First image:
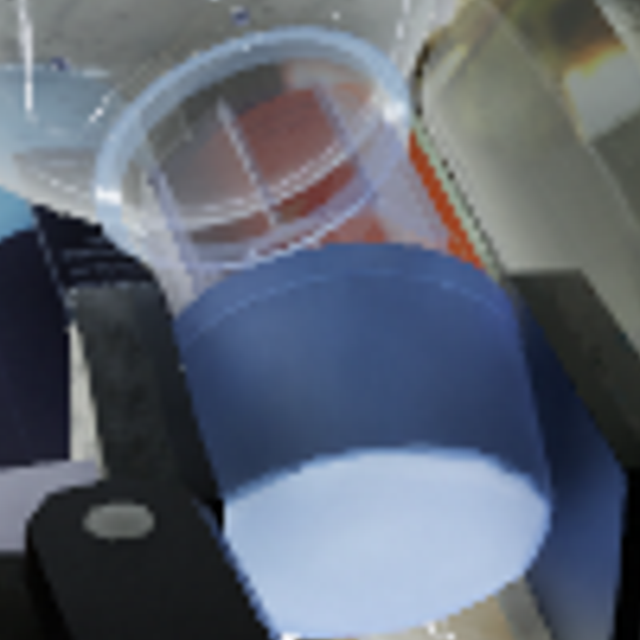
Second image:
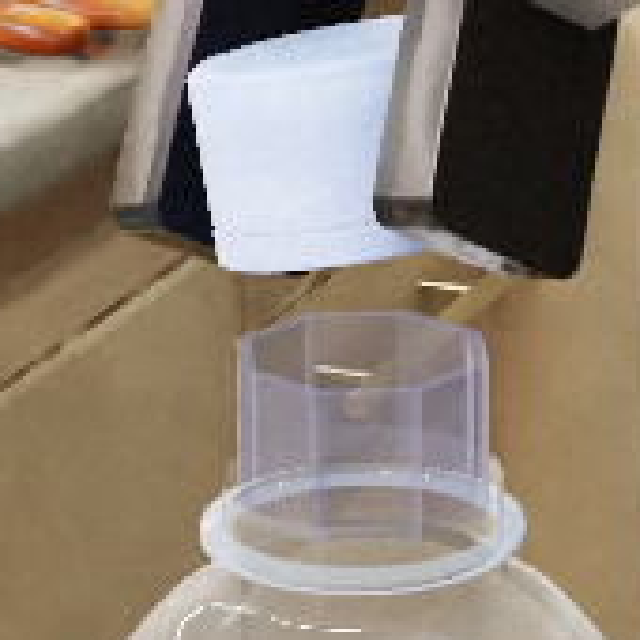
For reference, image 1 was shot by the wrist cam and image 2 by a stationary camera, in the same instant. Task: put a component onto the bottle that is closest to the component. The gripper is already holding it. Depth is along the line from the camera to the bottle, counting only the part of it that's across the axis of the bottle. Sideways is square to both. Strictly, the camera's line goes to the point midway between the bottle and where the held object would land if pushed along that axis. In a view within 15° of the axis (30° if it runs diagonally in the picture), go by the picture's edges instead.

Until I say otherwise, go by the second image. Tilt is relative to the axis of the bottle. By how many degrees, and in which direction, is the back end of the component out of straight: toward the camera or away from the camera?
8°, away from the camera

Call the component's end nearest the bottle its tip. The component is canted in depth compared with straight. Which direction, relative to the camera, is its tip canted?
Toward the camera

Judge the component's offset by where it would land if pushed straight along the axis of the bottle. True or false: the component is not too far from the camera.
False

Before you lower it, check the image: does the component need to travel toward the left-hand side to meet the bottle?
Yes

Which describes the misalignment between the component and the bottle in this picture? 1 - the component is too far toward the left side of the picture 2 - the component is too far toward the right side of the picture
2

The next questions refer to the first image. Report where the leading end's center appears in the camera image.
[336, 356]

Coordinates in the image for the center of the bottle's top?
[321, 299]

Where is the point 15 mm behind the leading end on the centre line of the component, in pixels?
[361, 513]

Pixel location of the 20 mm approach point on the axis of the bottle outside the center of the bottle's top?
[405, 484]

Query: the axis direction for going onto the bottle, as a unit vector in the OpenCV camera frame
[-0.27, -0.72, 0.64]

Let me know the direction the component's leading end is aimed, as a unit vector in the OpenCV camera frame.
[-0.05, -0.76, 0.65]

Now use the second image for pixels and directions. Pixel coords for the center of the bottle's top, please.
[361, 351]

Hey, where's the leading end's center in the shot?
[377, 233]

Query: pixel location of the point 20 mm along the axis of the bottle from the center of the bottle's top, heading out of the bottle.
[360, 145]

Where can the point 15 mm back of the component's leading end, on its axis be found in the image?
[347, 77]

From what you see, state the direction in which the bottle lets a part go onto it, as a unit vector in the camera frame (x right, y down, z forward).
[-0.01, 0.96, 0.27]

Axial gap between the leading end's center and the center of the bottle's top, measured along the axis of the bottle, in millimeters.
9.7 mm

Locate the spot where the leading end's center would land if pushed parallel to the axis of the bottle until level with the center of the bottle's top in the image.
[378, 331]

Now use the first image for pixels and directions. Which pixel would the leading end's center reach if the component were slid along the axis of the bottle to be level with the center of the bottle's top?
[296, 267]
